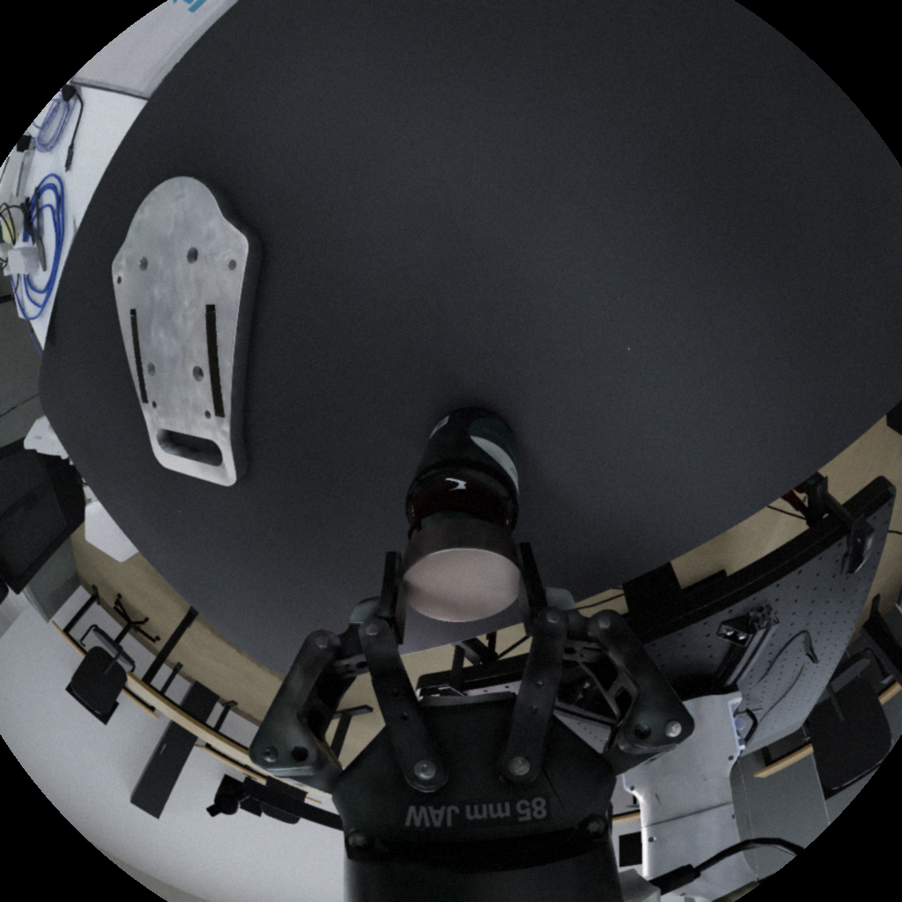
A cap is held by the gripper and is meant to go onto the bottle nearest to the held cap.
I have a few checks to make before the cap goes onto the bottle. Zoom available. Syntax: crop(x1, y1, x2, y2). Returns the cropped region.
crop(390, 450, 580, 640)
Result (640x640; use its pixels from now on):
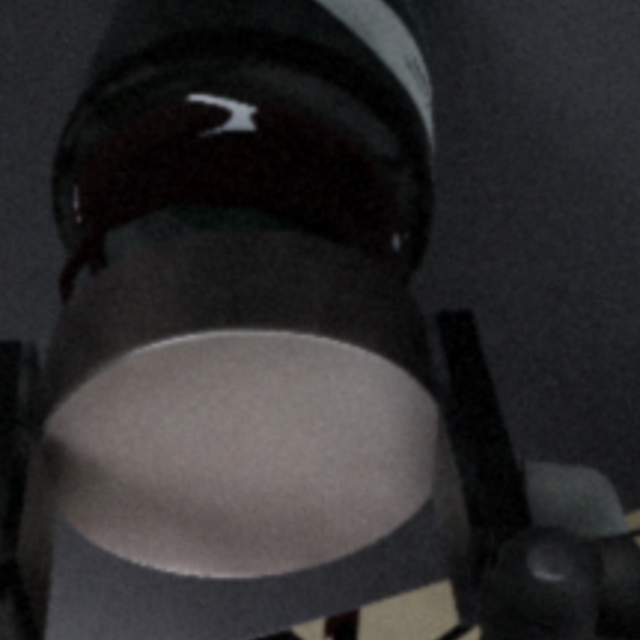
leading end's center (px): (238, 370)
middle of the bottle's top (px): (219, 323)
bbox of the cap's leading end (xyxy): [45, 227, 428, 483]
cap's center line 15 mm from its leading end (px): (243, 452)
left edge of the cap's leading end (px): (44, 358)
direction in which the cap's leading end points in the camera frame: [-0.02, -0.52, 0.85]
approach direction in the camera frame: [0.13, -0.46, 0.88]
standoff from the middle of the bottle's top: 8.7 mm
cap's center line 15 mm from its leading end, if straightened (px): (225, 447)
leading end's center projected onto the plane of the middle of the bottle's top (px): (244, 329)
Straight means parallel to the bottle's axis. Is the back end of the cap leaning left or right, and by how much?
Right, 9°
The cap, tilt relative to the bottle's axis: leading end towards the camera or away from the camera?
towards
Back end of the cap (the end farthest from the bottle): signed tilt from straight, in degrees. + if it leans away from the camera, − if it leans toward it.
3°
